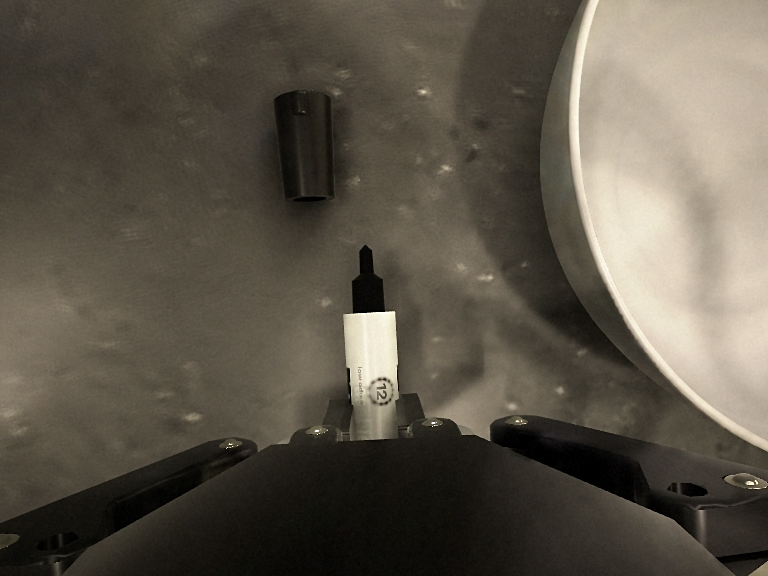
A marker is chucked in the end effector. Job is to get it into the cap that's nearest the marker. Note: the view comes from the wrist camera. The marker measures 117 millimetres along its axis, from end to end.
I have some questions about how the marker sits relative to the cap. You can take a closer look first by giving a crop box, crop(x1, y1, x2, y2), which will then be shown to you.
crop(240, 110, 460, 330)
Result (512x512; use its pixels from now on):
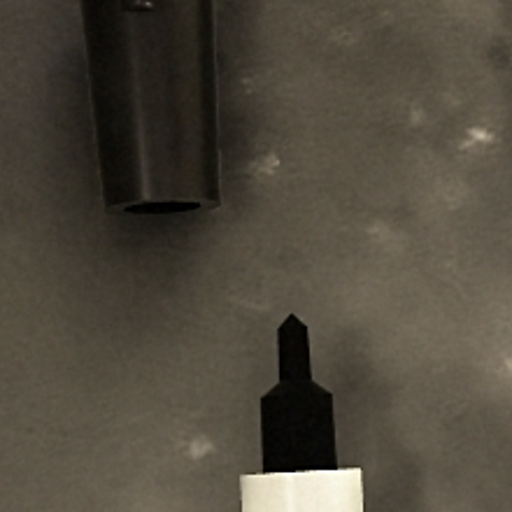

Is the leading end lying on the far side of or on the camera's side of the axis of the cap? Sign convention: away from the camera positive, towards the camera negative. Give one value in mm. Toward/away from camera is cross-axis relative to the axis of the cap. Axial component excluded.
-9

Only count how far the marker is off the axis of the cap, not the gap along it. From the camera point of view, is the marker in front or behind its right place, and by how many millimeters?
In front, 9 mm

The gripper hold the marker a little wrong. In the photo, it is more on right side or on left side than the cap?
Right side

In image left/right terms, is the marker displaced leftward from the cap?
No
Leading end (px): (291, 312)
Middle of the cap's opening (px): (162, 207)
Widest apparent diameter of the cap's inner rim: 77 px
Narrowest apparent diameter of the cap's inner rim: 12 px
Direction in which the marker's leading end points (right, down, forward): [-0.06, -1.00, 0.05]
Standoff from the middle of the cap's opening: 16 mm
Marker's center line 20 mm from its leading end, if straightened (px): (303, 464)
